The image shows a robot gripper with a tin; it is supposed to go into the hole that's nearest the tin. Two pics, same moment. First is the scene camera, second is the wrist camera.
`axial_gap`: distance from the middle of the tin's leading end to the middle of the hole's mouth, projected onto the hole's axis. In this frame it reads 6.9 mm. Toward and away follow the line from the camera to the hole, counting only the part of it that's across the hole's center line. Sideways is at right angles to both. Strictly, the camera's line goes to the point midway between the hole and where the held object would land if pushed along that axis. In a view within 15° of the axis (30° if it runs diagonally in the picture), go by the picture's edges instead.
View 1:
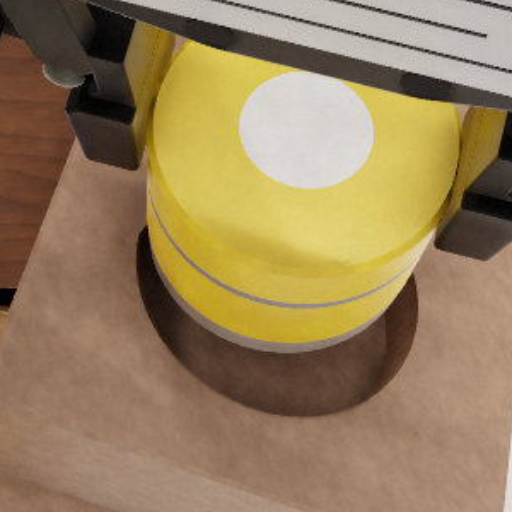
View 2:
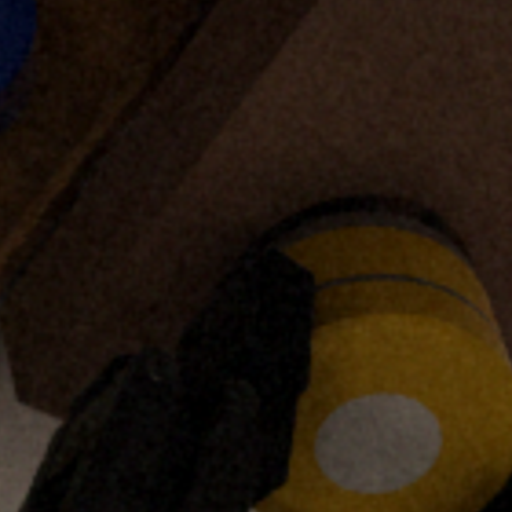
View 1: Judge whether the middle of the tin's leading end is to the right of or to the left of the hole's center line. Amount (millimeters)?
4.1 mm left
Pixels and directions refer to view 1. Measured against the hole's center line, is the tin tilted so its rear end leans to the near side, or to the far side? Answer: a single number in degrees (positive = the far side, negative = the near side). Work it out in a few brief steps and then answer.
Leading end at [280, 228]
20 mm back along its center line: [298, 158]
If it were straight, that would be at [334, 150]
The difference has a component of 23.8 px to the near side
At about 6.13 px/mm, that's 23.8 / 6.13 = 3.9 mm
Its rear end leans asin(3.9 / 20) = 11° that way, so its leading end points to the far side
=> -11
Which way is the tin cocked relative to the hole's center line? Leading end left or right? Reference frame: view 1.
Right
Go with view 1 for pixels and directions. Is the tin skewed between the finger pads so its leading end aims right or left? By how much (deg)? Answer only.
0°
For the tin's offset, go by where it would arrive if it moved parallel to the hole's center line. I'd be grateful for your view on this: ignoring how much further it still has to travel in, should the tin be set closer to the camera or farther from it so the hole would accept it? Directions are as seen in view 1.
closer
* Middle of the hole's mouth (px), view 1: [281, 276]
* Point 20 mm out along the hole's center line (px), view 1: [333, 206]
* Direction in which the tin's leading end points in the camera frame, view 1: [-0.03, 0.37, 0.93]
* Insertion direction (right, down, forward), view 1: [-0.26, 0.43, 0.86]
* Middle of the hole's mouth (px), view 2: [343, 325]
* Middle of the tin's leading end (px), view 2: [356, 327]
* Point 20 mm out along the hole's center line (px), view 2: [392, 404]
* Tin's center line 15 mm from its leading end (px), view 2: [367, 388]
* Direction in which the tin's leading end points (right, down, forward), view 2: [-0.10, -0.56, 0.82]
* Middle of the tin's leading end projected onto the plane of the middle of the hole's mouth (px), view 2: [340, 301]
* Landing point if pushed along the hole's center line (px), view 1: [264, 252]
